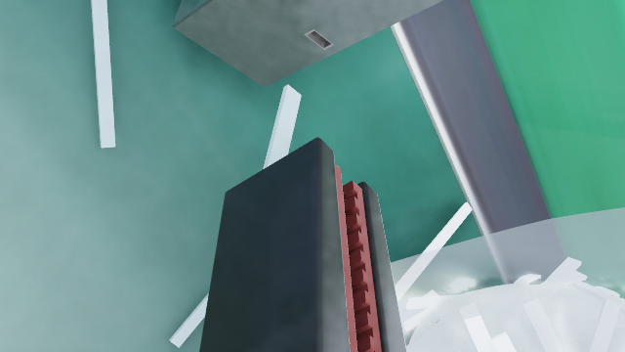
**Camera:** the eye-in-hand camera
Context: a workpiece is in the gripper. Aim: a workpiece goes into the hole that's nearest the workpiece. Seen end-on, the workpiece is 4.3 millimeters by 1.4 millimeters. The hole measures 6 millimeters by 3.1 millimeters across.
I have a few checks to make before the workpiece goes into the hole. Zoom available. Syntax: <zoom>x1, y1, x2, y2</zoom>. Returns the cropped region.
<zoom>180, 0, 440, 260</zoom>
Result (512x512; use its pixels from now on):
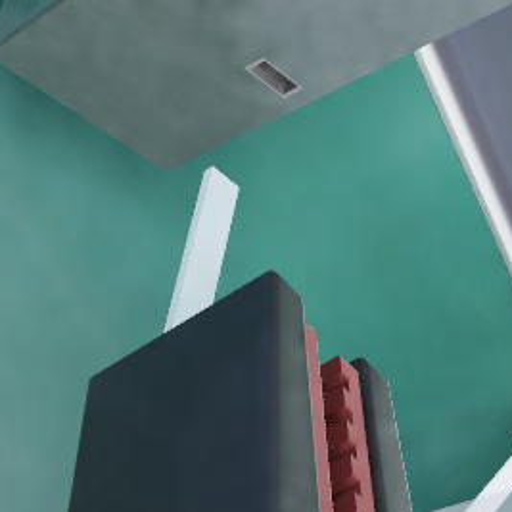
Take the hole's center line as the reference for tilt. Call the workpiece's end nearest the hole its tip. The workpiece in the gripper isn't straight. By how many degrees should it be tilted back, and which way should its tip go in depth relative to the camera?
11°, tip toward the camera
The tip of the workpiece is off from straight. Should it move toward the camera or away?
toward
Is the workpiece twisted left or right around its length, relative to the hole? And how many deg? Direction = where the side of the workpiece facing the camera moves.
Right, 1 deg
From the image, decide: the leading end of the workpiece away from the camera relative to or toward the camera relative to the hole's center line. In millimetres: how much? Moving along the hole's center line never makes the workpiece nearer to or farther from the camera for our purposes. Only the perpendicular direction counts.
Toward, 7 mm
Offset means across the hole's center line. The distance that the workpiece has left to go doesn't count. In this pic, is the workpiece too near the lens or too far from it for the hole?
Too near
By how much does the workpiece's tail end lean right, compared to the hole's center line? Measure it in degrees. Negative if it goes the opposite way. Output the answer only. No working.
1
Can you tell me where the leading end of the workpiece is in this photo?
(221, 179)
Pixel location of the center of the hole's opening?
(273, 78)
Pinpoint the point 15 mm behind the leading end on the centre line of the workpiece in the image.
(198, 277)
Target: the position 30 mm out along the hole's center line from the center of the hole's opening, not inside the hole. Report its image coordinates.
(221, 279)
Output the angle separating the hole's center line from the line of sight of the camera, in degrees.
54 deg
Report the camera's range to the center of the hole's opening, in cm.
16.8 cm
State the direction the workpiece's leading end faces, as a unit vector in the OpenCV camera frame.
[0.16, -0.79, 0.59]
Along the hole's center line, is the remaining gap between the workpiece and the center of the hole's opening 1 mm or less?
No
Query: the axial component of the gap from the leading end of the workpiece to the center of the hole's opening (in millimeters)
21 mm
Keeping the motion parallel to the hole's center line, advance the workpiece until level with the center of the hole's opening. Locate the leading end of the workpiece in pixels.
(259, 38)
